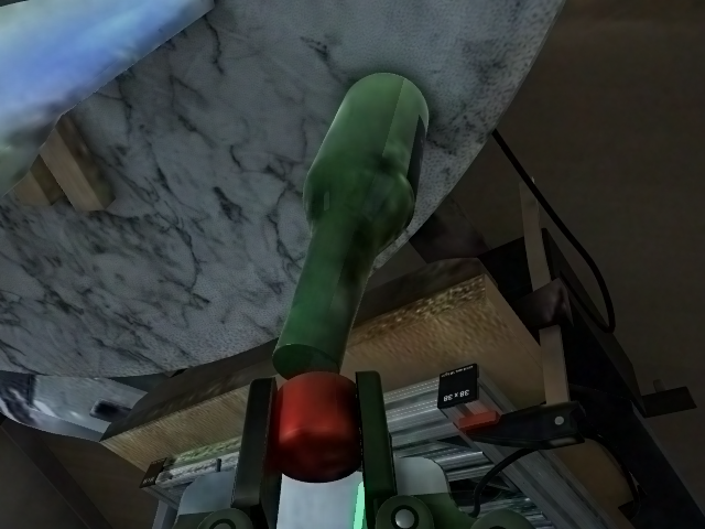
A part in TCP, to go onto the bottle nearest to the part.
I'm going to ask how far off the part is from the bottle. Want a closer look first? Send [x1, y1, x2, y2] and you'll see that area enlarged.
[240, 310, 450, 520]
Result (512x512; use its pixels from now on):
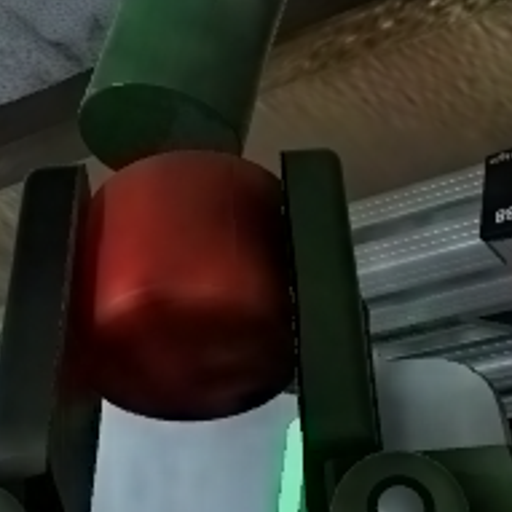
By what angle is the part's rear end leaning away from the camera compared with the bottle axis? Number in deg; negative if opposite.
-8
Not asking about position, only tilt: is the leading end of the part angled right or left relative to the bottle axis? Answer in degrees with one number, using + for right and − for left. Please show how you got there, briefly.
Leading end at (193, 221)
10 mm back along its center line: (193, 294)
If it were straight, that would be at (172, 297)
The difference has a component of 19.3 px right
At about 9.05 px/mm, that's 19.3 / 9.05 = 2.1 mm
Its rear end leans asin(2.1 / 10) = 12° that way, so its leading end points left
=> -12
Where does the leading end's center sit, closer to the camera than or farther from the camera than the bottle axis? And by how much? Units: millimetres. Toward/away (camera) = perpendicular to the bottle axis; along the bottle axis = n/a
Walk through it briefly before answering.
Leading end at (193, 221), bottle at (159, 140)
Gap along the axis ≈ 11.1 mm
Pushed straight on, it lands at (213, 145)
Its miss has a component of 10.5 px closer to the camera
Scale that way ≈ 4.82 px/mm
Offset = 10.5 / 4.82 = 2.2 mm
=> 2.2 mm closer
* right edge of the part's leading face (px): (295, 232)
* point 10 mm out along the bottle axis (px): (137, 207)
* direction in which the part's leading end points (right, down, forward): [-0.06, -0.59, 0.80]
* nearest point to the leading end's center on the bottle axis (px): (135, 215)
